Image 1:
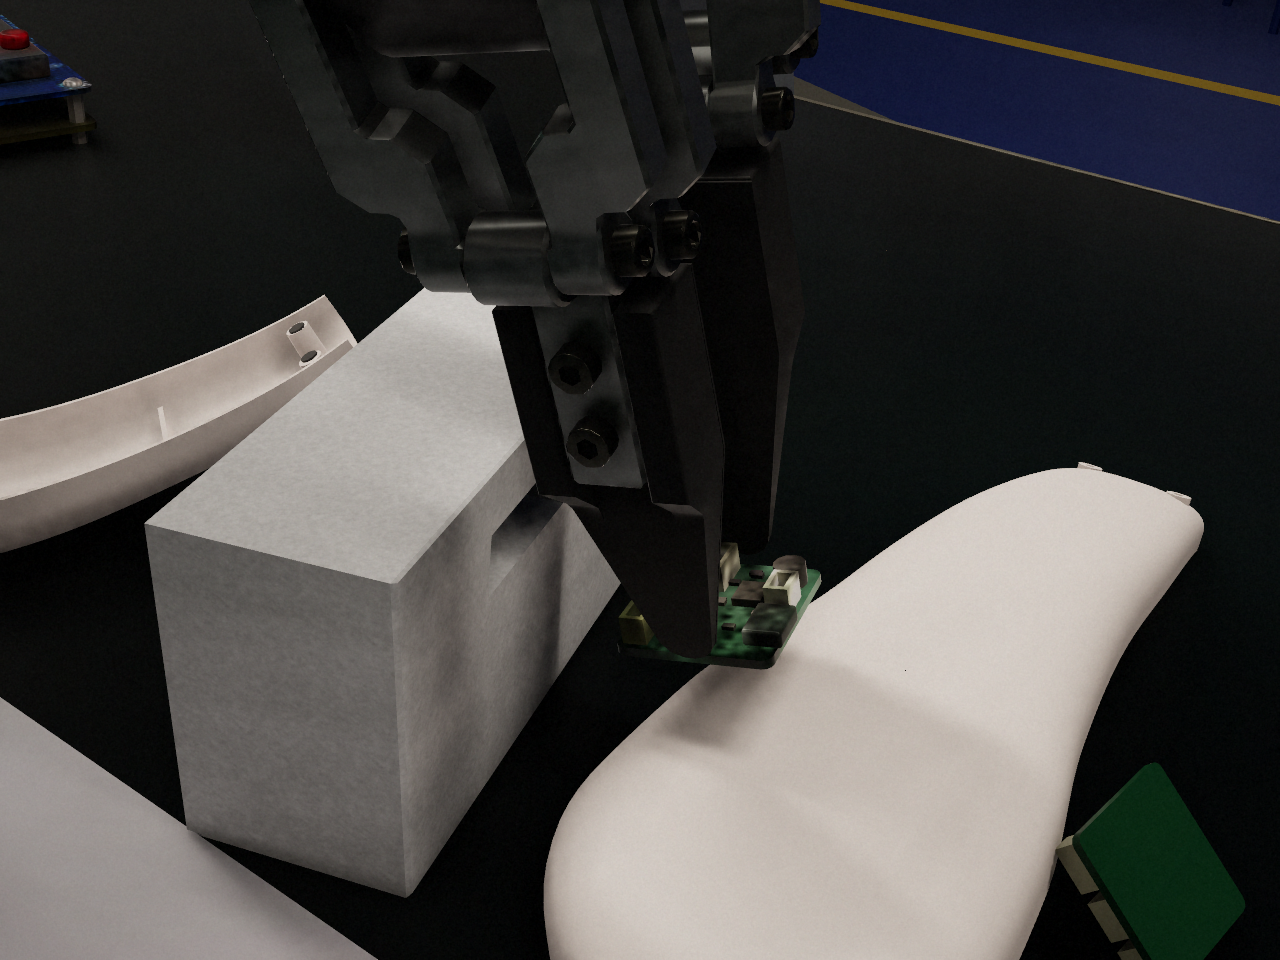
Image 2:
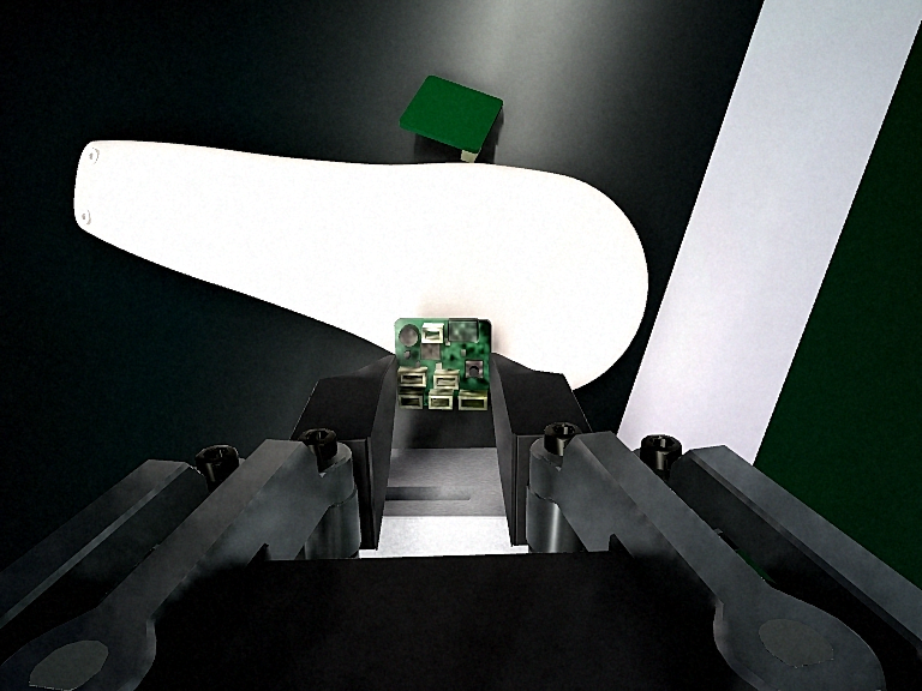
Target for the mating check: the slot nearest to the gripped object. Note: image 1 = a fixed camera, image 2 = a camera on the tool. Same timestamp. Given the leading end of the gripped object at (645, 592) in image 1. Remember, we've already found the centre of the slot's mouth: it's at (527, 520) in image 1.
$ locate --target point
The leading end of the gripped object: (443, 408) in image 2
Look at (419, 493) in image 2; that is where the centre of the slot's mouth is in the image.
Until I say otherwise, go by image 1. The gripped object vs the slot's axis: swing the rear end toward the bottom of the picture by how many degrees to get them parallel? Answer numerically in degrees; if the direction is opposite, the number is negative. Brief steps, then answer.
Leading end at (645, 592)
20 mm back along its center line: (775, 603)
If it were straight, that would be at (778, 624)
The difference has a component of 19.4 px toward the top of the picture
At about 7.14 px/mm, that's 19.4 / 7.14 = 2.7 mm
Its rear end leans asin(2.7 / 20) = 8° that way, so its leading end points toward the bottom of the picture
=> 8
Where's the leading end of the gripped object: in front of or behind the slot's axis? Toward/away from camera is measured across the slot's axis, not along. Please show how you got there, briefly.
Image 1: leading end at (645, 592), slot at (527, 520)
Image 2: leading end at (443, 408), slot at (419, 493)
Let g be the gap along the axis, d the offset away from image 1's camera, and s the offset downward in image 1
s ≈ 6.5 mm
In image 1 it looks 18.8 mm out along the axis: 0.94 g + 0.33 d = 18.8
In image 2 it looks 7.3 mm across the axis (right is positive): -0.7 d + 0.71 s = 7.3
Solving: g = 21.3 mm, d = -3.8 mm
=> in front
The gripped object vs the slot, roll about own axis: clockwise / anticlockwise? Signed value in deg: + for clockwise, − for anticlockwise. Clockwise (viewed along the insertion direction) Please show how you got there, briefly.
Across its leading end, its midline runs from (642, 576) to (648, 609)
Matched to the slot, that would run from (642, 576) to (648, 609)
So it's rolled about 0°
=> 0
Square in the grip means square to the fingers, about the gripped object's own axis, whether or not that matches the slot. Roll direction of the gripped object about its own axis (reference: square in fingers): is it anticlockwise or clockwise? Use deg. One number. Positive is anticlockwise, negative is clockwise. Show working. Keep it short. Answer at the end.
Across its leading end, its midline runs from (642, 576) to (648, 609)
Square in the fingers, that would run from (641, 577) to (648, 607)
So it's rolled about 7° clockwise
=> -7
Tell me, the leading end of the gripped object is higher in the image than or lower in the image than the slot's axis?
lower
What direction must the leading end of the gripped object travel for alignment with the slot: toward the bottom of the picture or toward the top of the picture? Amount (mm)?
up, 6.5 mm
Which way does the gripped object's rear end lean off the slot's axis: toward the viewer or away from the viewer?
toward
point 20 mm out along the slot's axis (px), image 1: (653, 548)
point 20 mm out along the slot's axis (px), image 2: (415, 416)
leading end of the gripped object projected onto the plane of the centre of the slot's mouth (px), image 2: (447, 488)
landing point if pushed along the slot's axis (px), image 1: (509, 560)
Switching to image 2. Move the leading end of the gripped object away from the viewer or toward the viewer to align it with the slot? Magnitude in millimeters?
toward, 2.0 mm
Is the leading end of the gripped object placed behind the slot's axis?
yes
